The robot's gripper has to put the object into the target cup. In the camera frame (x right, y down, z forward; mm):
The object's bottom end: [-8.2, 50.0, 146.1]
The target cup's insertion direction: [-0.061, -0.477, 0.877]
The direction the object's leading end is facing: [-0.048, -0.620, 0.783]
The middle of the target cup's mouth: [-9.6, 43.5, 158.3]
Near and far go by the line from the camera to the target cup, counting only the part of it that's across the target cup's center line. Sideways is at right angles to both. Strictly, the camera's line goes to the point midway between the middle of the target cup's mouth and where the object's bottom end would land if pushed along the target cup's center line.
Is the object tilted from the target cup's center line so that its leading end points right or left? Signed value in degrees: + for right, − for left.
1
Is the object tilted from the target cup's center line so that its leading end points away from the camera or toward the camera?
Toward
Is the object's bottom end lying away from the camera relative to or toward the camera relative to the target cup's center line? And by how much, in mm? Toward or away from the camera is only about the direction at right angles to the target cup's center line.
Toward, 0.2 mm
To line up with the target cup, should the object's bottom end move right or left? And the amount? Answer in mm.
Left, 0.6 mm
